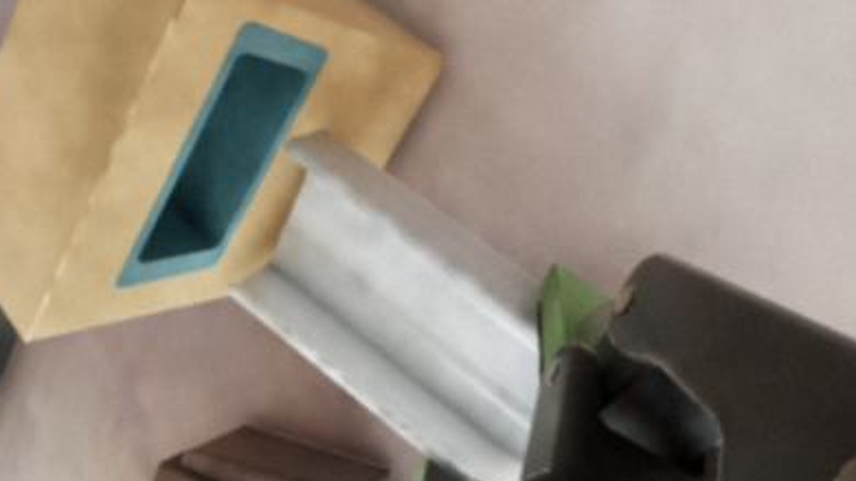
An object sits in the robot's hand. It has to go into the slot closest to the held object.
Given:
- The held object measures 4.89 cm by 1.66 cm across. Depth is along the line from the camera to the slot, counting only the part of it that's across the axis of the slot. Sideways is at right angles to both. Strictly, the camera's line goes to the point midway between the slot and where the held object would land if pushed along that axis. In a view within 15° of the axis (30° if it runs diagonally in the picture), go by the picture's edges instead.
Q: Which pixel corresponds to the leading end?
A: (276, 210)
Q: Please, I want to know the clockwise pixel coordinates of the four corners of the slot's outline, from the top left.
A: (239, 52), (313, 68), (216, 251), (135, 263)
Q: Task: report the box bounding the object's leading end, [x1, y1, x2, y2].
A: [224, 123, 330, 293]
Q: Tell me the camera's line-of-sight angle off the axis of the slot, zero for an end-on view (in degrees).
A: 52
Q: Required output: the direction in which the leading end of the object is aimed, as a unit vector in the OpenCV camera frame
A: [-0.81, -0.56, 0.18]
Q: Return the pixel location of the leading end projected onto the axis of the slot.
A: (240, 177)
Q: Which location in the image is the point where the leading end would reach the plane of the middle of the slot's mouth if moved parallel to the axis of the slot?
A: (263, 197)
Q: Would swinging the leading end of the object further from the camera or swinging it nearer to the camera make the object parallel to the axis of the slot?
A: further
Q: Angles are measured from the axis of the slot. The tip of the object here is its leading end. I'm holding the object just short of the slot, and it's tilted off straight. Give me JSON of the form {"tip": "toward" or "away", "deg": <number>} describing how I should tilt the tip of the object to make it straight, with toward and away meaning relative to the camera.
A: {"tip": "away", "deg": 10}
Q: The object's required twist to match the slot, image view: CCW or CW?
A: CW
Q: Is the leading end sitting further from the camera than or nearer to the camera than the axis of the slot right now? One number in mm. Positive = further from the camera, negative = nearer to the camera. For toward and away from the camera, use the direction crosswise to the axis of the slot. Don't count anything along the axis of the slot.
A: +19.8
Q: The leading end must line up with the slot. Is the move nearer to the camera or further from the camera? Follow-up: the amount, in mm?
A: 19.8 mm nearer
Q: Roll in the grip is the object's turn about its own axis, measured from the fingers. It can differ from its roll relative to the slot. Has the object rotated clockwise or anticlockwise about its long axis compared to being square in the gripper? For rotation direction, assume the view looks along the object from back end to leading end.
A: anticlockwise
